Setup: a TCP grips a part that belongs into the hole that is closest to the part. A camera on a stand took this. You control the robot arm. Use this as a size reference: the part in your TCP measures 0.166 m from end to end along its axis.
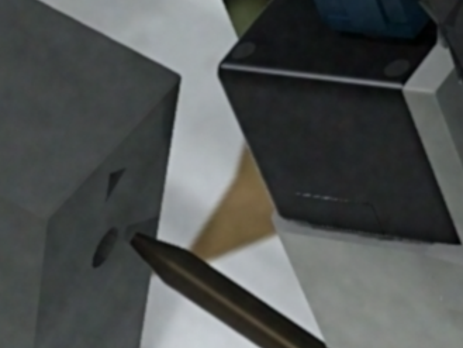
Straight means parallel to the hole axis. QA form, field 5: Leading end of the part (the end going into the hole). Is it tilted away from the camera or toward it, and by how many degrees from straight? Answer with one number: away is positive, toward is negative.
-7°
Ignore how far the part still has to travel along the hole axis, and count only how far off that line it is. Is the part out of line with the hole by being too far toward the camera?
No
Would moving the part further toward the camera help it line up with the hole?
Yes
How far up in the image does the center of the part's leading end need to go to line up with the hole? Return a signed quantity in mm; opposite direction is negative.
-3
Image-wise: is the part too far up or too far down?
Too far up
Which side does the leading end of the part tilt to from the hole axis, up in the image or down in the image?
up
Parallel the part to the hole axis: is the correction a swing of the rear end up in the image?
yes
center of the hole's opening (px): (105, 247)
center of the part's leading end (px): (133, 238)
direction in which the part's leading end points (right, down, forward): [-0.81, -0.56, 0.16]
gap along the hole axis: 2 mm
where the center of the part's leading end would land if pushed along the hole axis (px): (120, 230)
